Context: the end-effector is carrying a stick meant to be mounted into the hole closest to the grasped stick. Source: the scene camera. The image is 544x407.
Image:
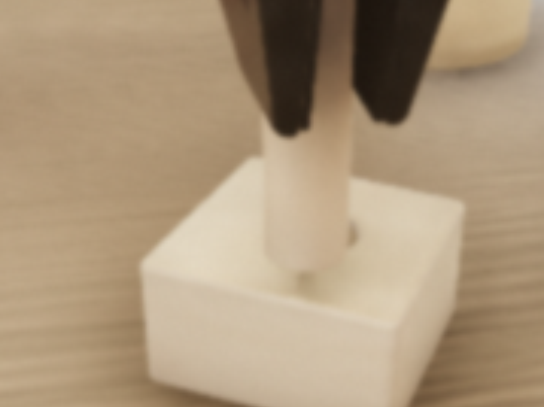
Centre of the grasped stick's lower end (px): (305, 252)
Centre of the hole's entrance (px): (318, 229)
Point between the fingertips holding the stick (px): (317, 98)
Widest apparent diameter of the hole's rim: 81 px
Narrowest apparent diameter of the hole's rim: 42 px
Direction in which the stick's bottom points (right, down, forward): [-0.08, 0.84, 0.53]
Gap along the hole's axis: 3.2 mm
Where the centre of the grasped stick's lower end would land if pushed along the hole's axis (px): (305, 278)
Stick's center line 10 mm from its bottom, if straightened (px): (306, 170)
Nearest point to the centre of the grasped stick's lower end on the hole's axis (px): (318, 205)

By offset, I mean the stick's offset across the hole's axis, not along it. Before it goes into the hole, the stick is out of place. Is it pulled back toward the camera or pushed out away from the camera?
Pulled back

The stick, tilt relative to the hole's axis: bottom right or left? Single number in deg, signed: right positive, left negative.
0

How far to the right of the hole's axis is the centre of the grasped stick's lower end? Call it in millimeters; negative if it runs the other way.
-1.4

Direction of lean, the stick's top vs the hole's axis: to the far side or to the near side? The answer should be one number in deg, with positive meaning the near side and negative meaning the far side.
-3

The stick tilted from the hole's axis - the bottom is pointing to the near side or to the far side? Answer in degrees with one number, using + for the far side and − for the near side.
-3
